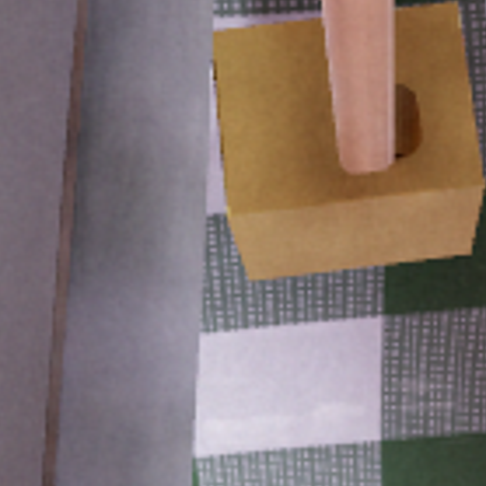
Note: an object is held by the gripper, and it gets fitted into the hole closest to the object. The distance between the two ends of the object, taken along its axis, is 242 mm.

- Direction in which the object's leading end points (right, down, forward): [0.02, 0.37, 0.93]
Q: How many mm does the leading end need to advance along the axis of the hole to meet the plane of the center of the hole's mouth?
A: Hard to tell from nearly end-on: roughly 0 to 18 mm. A look from the side would settle it.
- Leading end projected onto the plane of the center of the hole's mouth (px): (365, 154)
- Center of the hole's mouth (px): (381, 122)
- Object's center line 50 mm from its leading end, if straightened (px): (360, 5)
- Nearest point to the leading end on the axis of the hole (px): (381, 115)
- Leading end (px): (365, 147)
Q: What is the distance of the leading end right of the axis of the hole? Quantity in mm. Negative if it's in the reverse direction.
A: -1.8
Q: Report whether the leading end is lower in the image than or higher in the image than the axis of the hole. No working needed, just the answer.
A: Lower
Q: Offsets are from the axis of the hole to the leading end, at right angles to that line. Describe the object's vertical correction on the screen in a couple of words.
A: Move it up
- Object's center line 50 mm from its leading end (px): (356, 5)
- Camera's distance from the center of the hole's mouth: 22.1 cm
